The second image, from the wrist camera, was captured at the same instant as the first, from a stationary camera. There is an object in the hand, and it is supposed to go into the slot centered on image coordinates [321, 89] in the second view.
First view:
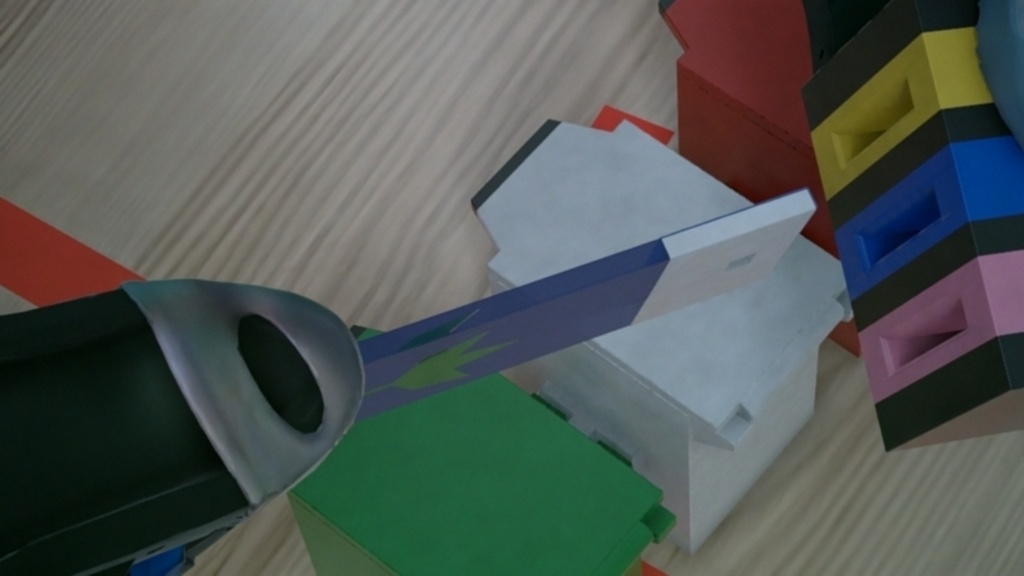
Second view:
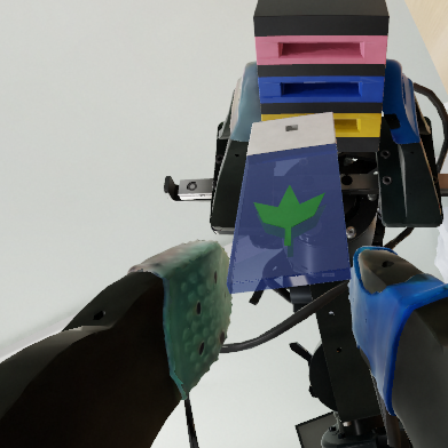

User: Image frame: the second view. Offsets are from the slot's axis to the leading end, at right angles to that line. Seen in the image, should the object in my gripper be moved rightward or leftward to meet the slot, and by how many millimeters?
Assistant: Rightward, 9 mm
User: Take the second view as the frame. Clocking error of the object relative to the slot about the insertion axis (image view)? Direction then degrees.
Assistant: CCW 7 deg
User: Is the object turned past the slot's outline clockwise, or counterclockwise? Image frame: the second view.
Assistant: counterclockwise
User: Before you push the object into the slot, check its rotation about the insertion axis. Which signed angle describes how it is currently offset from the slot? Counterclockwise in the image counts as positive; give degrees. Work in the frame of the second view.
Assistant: +7°
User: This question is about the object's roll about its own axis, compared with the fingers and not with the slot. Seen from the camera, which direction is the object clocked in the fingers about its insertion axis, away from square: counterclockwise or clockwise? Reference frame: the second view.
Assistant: counterclockwise
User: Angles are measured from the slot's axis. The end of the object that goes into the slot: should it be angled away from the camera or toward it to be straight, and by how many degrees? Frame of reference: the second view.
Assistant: Toward the camera, 10°
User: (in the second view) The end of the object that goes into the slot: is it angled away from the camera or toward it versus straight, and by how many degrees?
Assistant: Away from the camera, 10°
